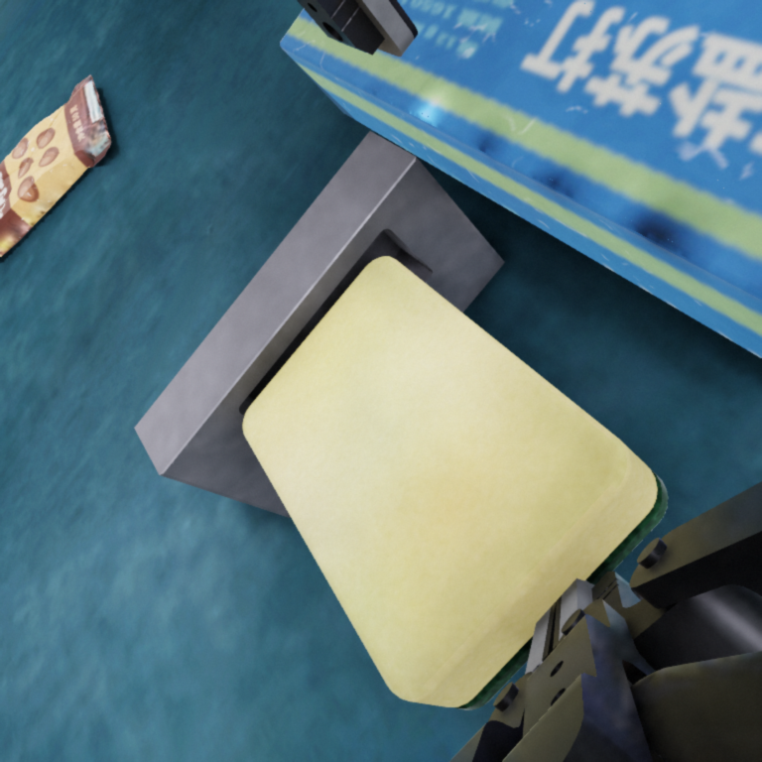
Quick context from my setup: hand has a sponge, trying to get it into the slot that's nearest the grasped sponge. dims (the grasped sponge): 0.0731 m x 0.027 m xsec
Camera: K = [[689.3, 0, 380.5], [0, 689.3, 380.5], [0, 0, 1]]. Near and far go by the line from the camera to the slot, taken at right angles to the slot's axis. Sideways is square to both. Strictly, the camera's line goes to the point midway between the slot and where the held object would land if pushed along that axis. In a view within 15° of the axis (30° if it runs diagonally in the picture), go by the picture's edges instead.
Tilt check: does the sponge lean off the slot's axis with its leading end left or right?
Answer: right
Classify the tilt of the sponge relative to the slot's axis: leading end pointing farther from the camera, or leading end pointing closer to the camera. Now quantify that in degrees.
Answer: farther, 5.1°
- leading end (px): [332, 353]
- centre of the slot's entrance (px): [338, 339]
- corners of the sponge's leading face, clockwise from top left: [372, 254], [420, 296], [297, 442], [240, 413]
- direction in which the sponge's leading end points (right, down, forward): [-0.47, -0.52, 0.72]
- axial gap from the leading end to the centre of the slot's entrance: 3.6 mm
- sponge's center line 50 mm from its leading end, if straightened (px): [419, 443]
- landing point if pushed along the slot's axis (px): [327, 348]
